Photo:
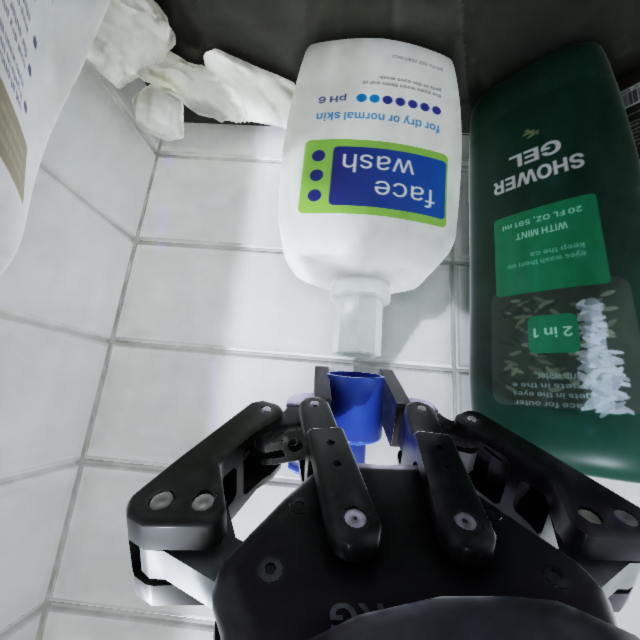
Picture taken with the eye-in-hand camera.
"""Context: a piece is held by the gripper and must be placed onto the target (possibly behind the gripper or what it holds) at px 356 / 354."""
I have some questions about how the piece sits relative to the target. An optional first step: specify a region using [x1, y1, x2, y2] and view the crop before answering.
[280, 300, 440, 460]
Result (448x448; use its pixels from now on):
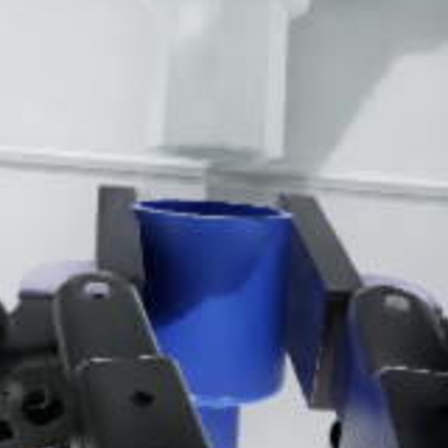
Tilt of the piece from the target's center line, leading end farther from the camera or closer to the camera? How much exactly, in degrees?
11° closer
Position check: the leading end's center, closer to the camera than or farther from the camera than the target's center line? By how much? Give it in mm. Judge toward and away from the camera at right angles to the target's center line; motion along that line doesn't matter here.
Unclear from this view: probably between 11.0 mm closer and 4.0 mm farther. A closer look or another angle would help.
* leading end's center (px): [209, 207]
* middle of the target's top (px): [213, 153]
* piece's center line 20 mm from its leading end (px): [204, 319]
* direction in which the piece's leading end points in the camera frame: [0.05, -1.00, 0.06]
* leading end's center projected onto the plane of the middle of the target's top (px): [213, 153]
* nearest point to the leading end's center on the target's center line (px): [210, 207]
